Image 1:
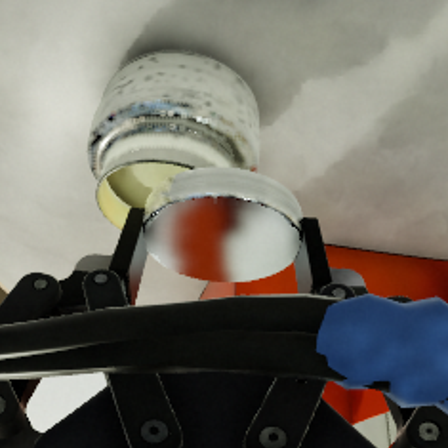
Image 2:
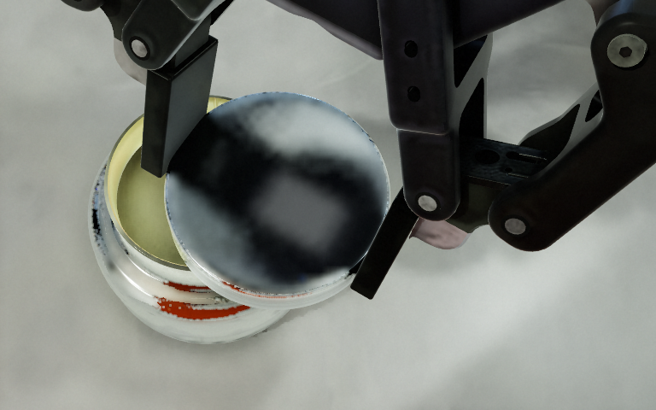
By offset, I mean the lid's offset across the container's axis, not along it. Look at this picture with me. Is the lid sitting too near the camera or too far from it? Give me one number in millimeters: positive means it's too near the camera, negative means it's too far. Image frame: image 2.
+12.0 mm
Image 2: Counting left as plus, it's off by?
-21.8 mm
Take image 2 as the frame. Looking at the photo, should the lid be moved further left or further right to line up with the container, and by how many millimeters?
Further left, 21.8 mm
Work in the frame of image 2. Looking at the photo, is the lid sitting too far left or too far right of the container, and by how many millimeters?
Too far right, 21.8 mm
